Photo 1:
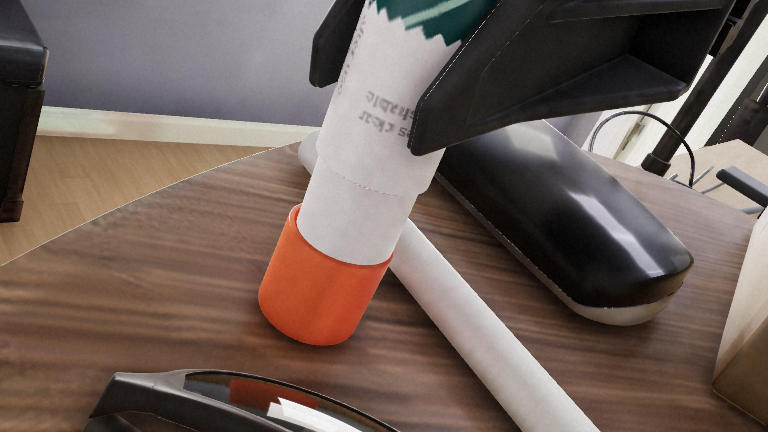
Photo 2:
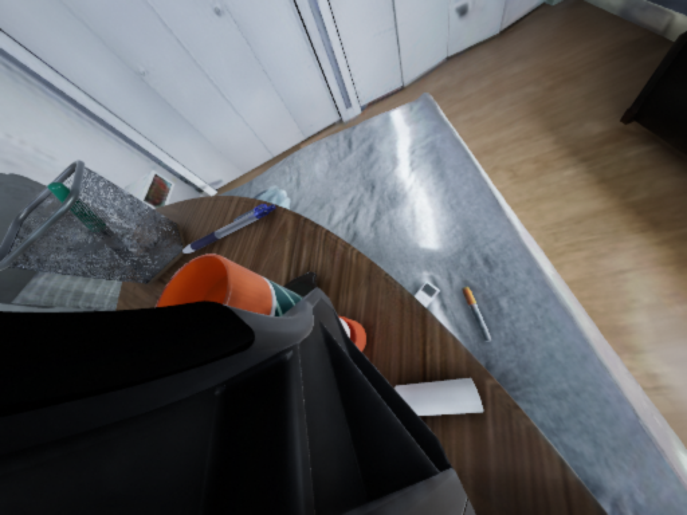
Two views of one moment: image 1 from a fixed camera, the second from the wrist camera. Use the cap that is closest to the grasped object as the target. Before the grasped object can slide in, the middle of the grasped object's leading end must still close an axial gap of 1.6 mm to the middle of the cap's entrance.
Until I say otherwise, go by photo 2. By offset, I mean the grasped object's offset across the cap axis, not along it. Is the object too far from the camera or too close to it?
Too far from the camera, by 3 mm.

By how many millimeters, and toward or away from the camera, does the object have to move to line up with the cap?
3 mm toward the camera.

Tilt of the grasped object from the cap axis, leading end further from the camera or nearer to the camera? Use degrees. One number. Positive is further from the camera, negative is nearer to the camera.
+1

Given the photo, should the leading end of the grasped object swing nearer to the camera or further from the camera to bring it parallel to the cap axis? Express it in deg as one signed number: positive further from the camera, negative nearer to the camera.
-1
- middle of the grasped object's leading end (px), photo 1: (345, 233)
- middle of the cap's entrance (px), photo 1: (342, 233)
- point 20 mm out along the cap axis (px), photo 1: (375, 162)
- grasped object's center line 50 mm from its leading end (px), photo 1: (425, 32)
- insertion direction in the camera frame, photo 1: [-0.39, 0.80, 0.45]
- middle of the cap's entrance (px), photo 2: (337, 337)
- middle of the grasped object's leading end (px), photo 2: (333, 335)
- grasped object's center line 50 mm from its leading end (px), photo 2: (291, 324)
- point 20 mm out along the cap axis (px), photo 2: (324, 335)
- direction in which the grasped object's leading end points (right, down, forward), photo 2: [0.34, 0.41, 0.84]
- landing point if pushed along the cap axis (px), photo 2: (334, 335)
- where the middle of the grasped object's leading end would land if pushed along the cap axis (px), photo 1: (342, 239)
